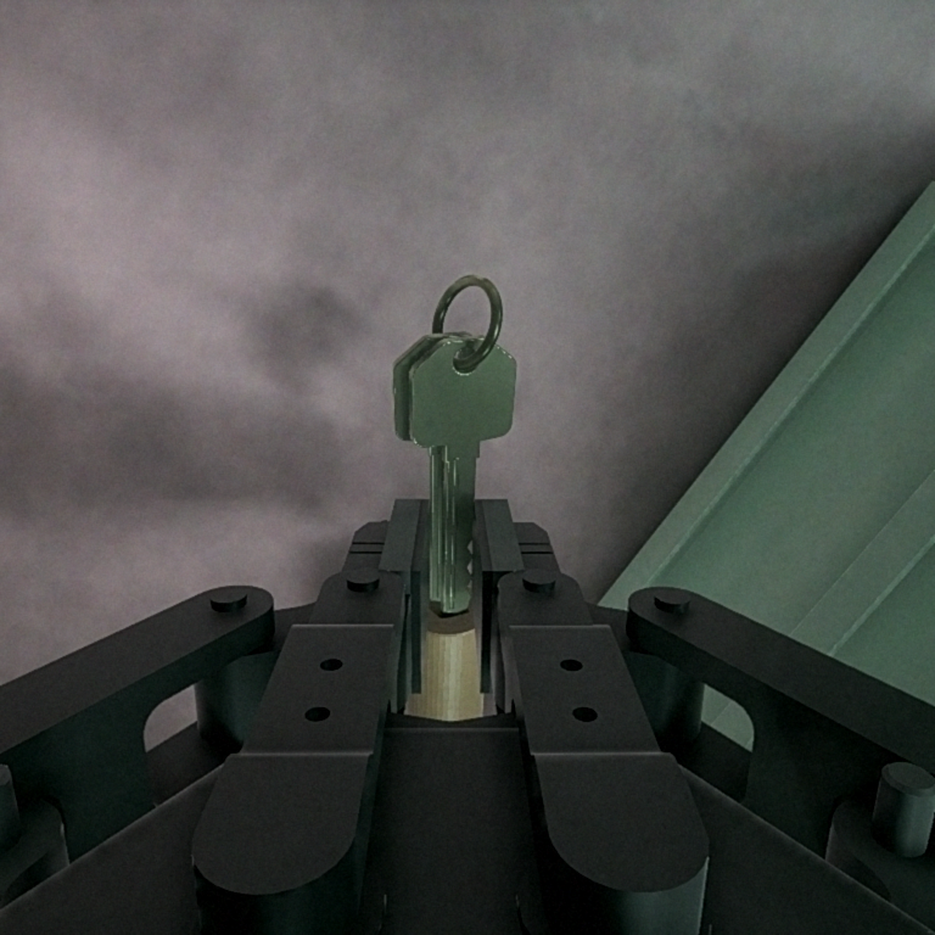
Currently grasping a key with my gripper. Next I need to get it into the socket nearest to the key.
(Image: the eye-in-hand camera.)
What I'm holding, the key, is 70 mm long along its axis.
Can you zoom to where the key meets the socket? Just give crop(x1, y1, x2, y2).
crop(290, 530, 540, 780)
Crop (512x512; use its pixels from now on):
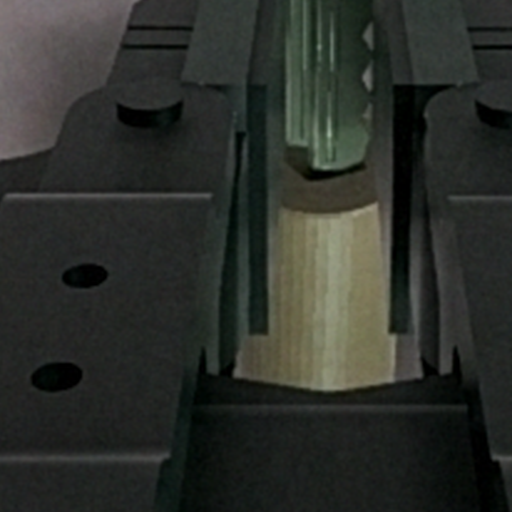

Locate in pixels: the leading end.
(324, 155)

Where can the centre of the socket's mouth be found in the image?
(321, 158)

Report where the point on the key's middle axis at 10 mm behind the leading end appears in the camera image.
(325, 76)

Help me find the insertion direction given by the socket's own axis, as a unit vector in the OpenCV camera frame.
[-0.04, 0.89, 0.46]

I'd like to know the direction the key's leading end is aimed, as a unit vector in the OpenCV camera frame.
[-0.03, 0.88, 0.47]

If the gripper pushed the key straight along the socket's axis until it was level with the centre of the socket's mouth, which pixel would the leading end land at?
(322, 207)

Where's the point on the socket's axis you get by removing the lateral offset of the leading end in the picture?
(323, 107)

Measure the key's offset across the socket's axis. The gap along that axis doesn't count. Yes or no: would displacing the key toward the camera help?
No

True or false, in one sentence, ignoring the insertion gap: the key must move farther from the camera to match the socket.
True, it must move farther from the camera.

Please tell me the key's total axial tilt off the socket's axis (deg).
1°
